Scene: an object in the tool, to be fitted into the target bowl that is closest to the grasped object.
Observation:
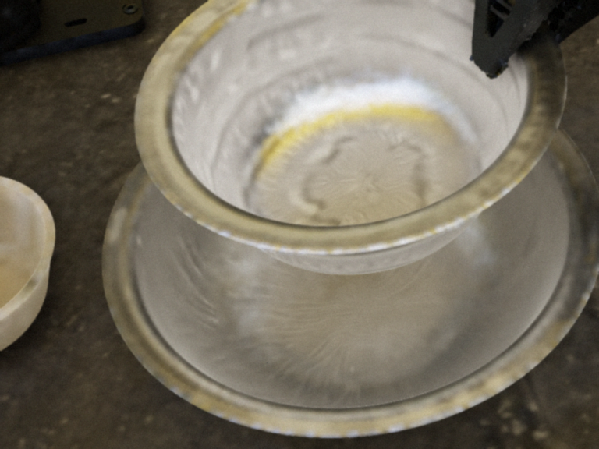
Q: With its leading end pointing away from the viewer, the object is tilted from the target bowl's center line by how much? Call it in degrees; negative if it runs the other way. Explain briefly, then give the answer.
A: If it were straight, the object would be seen about 44° from end-on
It's seen about 42° from end-on
Its back end leans 44 - 42 = 2° toward the viewer, so its leading end points away from the viewer
Answer: 2
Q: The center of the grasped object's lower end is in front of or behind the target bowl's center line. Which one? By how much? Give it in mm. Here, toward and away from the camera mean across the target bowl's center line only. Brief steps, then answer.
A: Leading end at (362, 185), target bowl at (345, 218)
Gap along the axis ≈ 8.2 mm
Pushed straight in, it lands at (363, 197)
Its miss has a component of 18.2 px away from the viewer
Scale that way ≈ 1.63 px/mm
Offset = 18.2 / 1.63 = 11.2 mm
Answer: 11.2 mm behind
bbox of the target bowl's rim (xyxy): [127, 72, 573, 408]
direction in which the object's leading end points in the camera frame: [0.15, 0.64, 0.76]
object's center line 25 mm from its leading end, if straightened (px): (356, 145)
